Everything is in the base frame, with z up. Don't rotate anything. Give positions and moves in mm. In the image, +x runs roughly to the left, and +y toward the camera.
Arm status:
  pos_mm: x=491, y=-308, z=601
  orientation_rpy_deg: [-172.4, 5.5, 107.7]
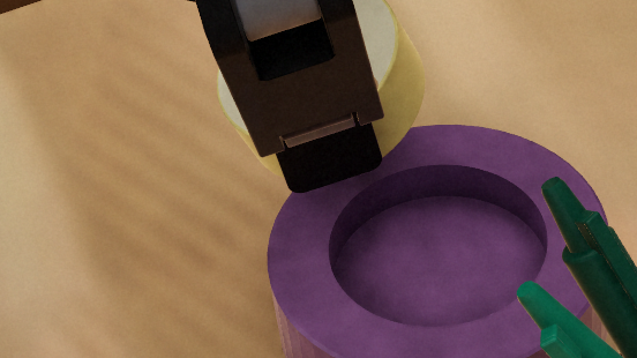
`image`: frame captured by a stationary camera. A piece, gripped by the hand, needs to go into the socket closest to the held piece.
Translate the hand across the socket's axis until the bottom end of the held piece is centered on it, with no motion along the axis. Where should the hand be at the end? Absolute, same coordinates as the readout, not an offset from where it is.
x=467, y=-283, z=601
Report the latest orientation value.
[-172.4, 5.5, 107.7]
